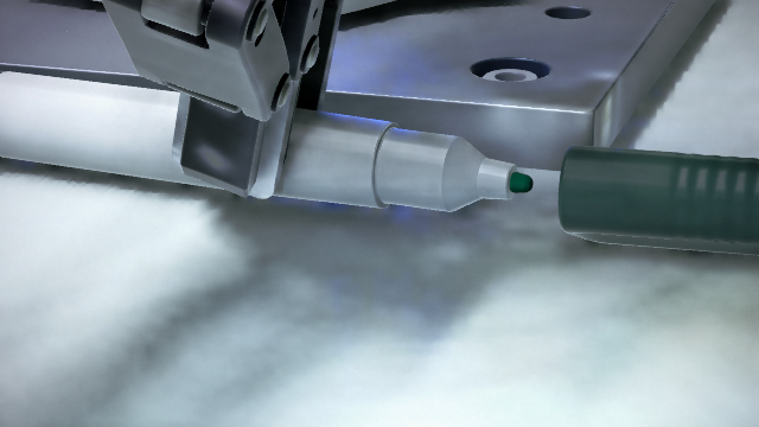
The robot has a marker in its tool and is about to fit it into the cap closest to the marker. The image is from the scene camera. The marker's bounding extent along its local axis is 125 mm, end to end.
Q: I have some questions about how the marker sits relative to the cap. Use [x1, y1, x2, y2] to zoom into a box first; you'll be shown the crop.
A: [410, 30, 630, 250]
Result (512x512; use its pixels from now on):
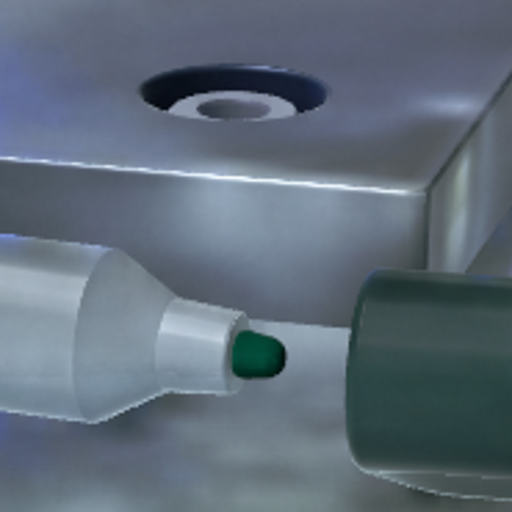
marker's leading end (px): (284, 359)
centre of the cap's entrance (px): (365, 368)
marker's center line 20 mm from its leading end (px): (61, 329)
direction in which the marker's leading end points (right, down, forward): [0.92, 0.13, -0.36]
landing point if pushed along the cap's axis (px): (367, 365)
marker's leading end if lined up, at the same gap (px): (283, 362)
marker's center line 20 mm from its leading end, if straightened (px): (52, 342)
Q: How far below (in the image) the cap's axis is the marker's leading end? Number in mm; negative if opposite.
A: 0
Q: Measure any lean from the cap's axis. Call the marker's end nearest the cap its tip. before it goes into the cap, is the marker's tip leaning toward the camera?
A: yes
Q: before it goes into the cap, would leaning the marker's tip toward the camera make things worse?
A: yes
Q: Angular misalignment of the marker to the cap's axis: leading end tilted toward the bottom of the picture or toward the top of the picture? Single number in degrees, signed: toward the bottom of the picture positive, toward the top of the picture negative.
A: 3
